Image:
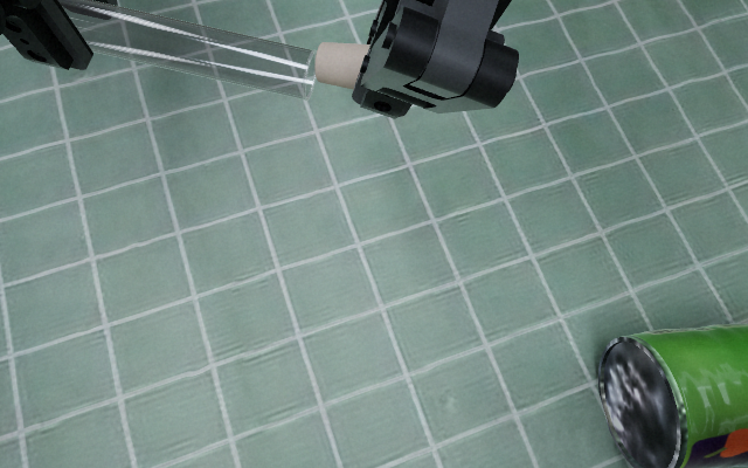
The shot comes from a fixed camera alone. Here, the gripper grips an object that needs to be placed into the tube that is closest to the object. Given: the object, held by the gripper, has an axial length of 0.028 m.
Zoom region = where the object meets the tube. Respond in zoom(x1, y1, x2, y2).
zoom(260, 0, 390, 130)
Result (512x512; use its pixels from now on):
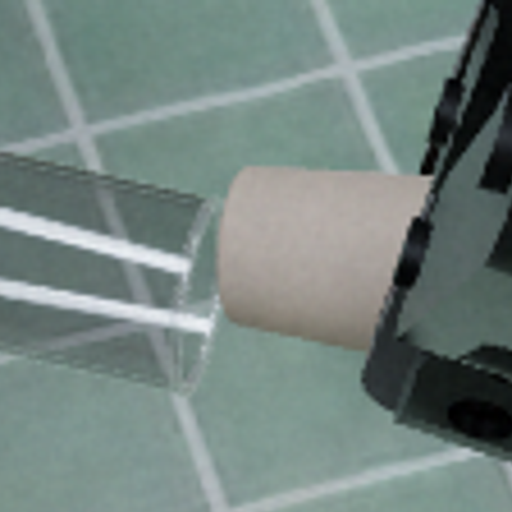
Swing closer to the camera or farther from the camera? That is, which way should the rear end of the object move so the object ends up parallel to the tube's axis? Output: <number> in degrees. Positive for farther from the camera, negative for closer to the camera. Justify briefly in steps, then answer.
If it were straight, the object would be seen about 80° from end-on
It's seen about 73° from end-on
Its rear end leans 80 - 73 = 7° closer to the camera, so its leading end points farther from the camera
Answer: 7
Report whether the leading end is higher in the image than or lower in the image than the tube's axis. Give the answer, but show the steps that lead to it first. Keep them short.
Leading end at [238, 245], tube at [205, 299]
Gap along the axis ≈ 1.7 mm
Pushed straight in, it lands at [222, 242]
Its miss has a component of 59.9 px up in the image
Scale that way ≈ 10.32 px/mm
Offset = 59.9 / 10.32 = 5.8 mm
Answer: Higher
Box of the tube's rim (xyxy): [183, 211, 227, 385]
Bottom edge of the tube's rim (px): [190, 386]
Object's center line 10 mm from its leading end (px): [332, 258]
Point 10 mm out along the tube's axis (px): [302, 321]
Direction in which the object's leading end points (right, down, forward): [-0.97, -0.18, 0.15]
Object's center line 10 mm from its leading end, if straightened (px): [333, 267]
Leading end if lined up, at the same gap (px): [222, 303]
